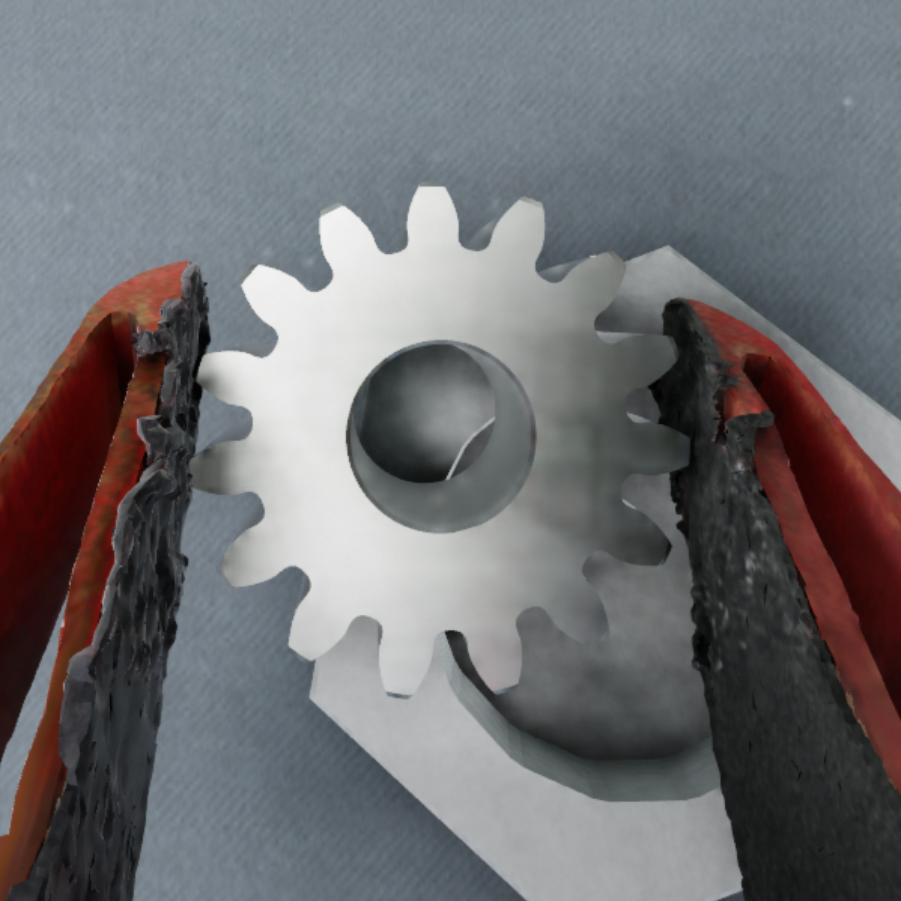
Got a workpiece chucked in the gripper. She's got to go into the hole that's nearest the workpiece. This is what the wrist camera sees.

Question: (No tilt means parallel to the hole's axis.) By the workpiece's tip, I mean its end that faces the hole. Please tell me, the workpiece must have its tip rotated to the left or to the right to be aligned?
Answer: To the right.
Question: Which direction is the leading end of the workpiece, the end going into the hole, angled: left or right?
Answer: left
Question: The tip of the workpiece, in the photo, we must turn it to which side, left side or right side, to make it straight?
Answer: right
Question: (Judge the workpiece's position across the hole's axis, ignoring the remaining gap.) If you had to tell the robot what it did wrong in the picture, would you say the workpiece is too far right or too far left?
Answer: I'd say it's too far left.
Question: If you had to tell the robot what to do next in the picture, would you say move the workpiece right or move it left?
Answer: I'd say move it right.
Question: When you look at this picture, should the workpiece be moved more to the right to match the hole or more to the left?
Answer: right
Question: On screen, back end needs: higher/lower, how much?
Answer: Higher, 7°
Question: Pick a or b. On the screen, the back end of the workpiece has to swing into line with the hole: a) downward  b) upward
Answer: b
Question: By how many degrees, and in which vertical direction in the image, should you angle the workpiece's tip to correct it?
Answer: 7° down
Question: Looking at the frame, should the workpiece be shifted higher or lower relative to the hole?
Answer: Lower
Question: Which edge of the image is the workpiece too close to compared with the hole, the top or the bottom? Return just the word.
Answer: top
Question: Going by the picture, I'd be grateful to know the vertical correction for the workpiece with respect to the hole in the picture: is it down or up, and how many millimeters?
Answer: Down, 17.1 mm
